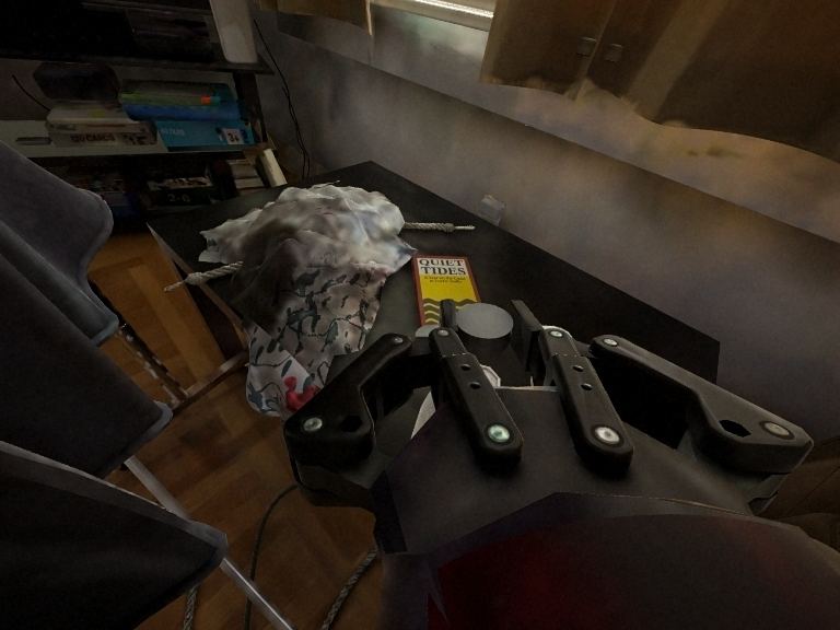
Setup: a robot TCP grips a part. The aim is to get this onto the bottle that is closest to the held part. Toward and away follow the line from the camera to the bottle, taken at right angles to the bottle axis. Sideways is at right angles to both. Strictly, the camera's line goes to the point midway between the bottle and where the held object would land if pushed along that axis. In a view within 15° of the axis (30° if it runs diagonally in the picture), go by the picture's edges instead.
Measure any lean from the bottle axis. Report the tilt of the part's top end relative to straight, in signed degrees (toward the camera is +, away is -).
-5°
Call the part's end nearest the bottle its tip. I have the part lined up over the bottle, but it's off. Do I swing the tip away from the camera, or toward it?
Away from the camera.
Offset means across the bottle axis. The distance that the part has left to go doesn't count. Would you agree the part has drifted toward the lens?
No
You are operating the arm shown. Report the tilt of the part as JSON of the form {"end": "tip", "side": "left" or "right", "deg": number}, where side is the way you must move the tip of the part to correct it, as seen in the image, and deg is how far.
{"end": "tip", "side": "left", "deg": 12}
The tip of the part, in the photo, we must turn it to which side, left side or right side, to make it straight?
left
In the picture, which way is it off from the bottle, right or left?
left
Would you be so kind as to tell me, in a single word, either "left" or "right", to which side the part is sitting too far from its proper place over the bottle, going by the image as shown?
left
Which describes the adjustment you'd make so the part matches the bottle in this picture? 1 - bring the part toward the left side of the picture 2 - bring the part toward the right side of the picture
2
